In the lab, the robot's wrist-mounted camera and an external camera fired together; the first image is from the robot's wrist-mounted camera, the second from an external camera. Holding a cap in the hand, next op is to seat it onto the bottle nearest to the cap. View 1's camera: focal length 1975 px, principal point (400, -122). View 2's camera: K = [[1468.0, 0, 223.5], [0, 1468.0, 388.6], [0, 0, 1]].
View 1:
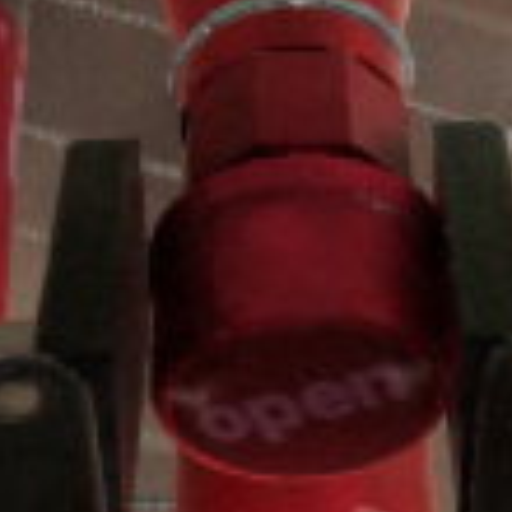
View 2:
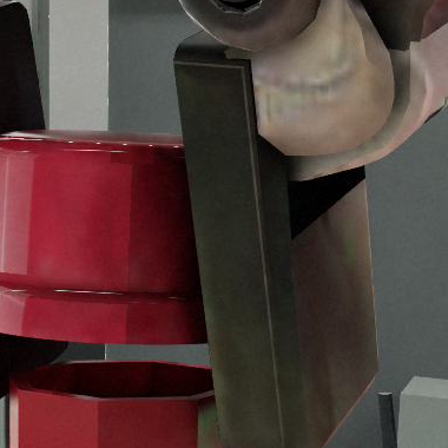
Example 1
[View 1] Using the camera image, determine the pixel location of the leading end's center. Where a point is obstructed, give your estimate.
(299, 251)
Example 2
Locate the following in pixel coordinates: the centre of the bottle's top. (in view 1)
(298, 216)
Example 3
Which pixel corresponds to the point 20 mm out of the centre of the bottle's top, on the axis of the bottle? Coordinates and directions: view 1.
(306, 385)
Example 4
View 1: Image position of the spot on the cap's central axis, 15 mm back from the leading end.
(303, 383)
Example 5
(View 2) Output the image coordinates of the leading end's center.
(120, 322)
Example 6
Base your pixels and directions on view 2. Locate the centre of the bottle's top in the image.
(128, 378)
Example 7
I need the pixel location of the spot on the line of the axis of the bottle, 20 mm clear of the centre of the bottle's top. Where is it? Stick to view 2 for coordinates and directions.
(130, 173)
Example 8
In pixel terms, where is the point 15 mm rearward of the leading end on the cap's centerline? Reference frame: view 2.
(125, 165)
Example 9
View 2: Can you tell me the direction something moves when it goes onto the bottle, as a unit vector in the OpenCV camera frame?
[-0.02, 0.98, 0.18]
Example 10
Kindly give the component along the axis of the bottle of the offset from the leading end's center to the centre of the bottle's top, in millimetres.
6 mm
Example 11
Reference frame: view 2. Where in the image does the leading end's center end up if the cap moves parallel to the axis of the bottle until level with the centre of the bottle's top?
(119, 381)
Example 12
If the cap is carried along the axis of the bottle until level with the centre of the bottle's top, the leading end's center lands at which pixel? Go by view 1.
(297, 205)
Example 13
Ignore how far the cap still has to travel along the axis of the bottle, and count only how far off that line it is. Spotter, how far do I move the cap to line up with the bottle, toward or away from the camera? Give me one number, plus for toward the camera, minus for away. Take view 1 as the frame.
-2 mm
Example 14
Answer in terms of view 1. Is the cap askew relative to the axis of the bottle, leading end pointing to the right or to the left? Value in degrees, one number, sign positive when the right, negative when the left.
1
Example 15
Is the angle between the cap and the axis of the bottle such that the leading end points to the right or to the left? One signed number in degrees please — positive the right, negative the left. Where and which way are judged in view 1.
1
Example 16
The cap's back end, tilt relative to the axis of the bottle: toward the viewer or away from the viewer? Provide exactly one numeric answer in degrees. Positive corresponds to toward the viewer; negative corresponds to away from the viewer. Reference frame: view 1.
-1
